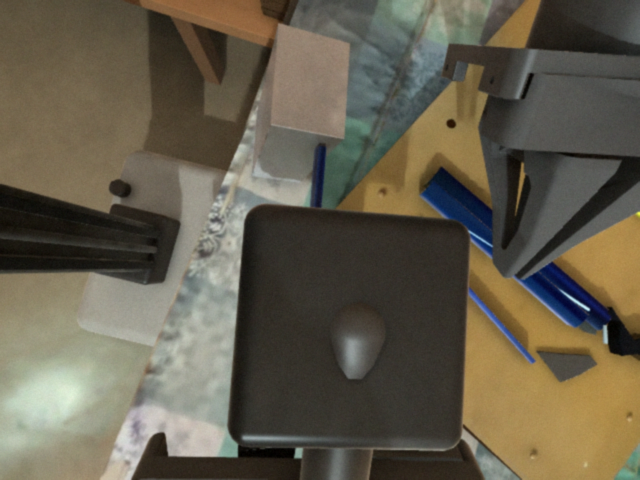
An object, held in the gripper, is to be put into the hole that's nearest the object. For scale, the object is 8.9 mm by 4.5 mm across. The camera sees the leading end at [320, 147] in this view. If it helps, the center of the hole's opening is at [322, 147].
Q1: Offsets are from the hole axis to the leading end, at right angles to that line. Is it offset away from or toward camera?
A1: Toward

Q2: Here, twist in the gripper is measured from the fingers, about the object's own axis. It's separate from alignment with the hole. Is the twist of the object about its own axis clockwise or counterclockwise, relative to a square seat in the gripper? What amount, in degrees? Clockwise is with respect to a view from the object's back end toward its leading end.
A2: Hard to tell from this view: probably between 41° clockwise and 11° clockwise. I'd look again from closer, or from another side.

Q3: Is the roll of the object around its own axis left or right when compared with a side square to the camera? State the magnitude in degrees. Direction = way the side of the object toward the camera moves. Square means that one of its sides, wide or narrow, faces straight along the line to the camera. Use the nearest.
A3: Can't tell exactly from this view: probably between 1° right and 32° right. A closer look or another angle would help.

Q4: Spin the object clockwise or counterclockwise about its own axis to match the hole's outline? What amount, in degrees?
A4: Unclear from this view: somewhere between 0° and 30° counterclockwise. I'd look again from closer, or from another side.

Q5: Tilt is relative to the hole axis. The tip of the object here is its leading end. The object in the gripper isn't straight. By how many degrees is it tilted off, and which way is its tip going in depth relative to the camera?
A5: 8°, tip toward the camera

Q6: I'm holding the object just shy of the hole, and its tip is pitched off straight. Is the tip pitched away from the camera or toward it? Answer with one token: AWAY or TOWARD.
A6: TOWARD

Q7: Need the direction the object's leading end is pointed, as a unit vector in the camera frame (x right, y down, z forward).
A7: [0.08, -1.00, -0.05]

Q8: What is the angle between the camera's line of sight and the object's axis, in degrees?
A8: 77°

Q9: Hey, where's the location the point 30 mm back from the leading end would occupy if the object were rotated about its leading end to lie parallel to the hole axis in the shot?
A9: [317, 198]

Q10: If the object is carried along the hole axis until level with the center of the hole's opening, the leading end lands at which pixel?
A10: [320, 144]
